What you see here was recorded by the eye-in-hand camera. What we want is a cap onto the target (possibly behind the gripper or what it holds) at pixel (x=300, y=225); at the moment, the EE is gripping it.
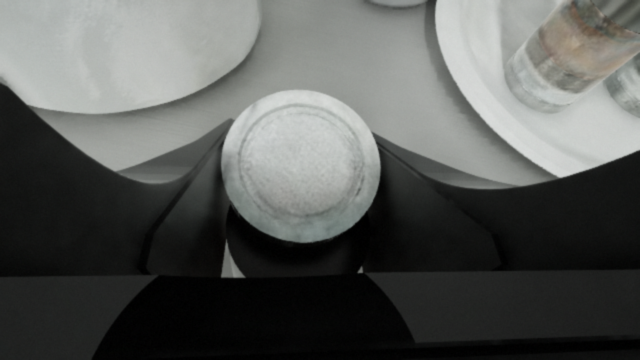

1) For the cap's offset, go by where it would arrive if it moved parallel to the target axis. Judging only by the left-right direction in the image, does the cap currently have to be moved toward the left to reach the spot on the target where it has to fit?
No
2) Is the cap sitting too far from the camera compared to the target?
Yes
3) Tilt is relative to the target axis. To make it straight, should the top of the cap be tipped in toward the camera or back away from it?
It should be tipped 10 degrees back away from the camera.
